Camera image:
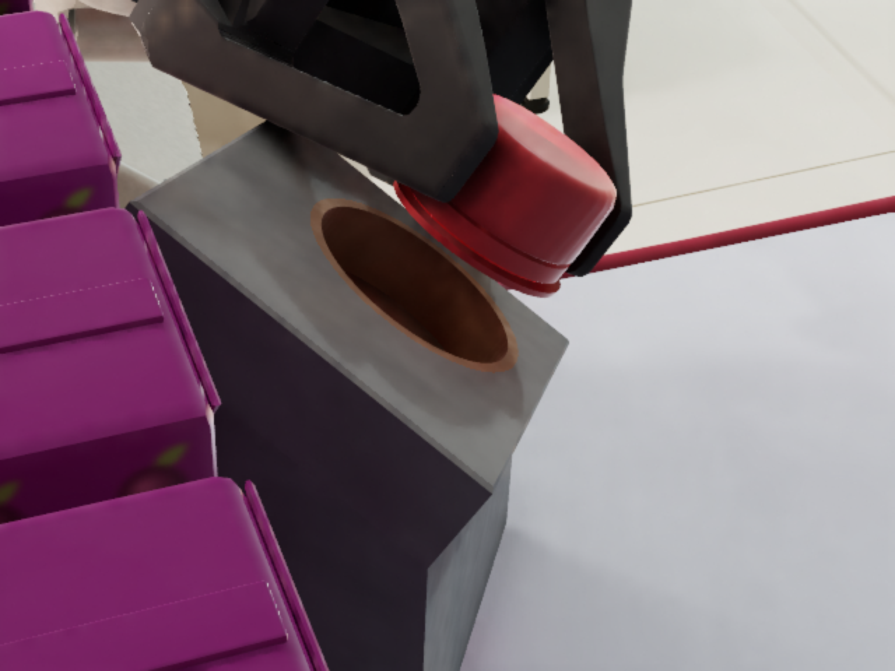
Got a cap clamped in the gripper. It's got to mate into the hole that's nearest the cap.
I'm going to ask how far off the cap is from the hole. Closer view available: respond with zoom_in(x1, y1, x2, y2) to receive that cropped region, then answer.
zoom_in(250, 20, 700, 470)
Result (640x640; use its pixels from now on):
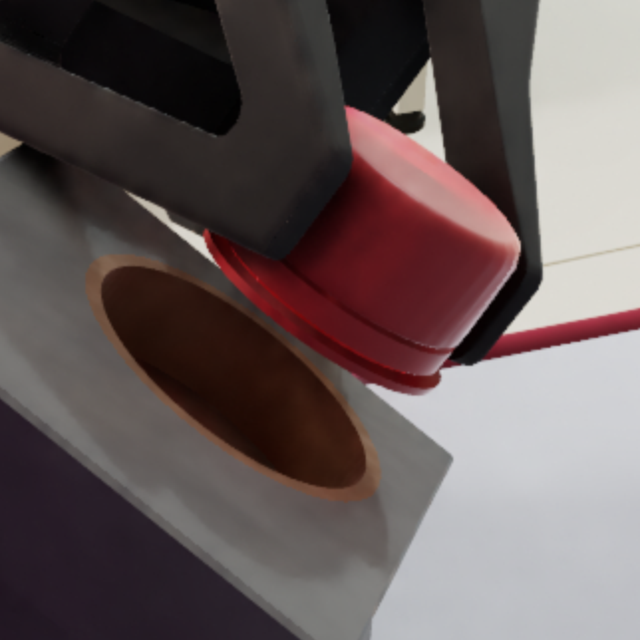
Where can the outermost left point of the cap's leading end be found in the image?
(204, 228)
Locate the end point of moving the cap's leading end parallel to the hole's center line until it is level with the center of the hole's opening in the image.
(254, 389)
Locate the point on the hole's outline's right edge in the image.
(363, 476)
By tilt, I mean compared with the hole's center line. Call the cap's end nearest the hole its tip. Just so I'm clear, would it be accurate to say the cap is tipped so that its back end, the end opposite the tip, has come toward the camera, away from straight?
No
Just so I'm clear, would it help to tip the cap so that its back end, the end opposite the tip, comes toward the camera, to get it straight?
Yes
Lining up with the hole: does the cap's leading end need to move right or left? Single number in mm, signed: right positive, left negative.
-2.8
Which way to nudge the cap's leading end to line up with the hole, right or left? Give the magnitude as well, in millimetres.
2.8 mm left
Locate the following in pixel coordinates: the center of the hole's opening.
(236, 374)
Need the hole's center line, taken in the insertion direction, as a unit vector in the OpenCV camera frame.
[-0.59, 0.72, 0.36]
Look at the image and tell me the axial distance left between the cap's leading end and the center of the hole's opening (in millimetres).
12.6
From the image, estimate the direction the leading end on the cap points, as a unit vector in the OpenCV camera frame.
[-0.56, 0.77, 0.31]
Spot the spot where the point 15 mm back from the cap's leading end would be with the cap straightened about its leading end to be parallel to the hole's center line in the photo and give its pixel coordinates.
(395, 214)
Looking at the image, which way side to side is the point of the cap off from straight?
Right
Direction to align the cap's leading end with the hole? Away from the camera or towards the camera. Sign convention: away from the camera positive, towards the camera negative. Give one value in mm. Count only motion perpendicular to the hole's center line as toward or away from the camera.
0.1
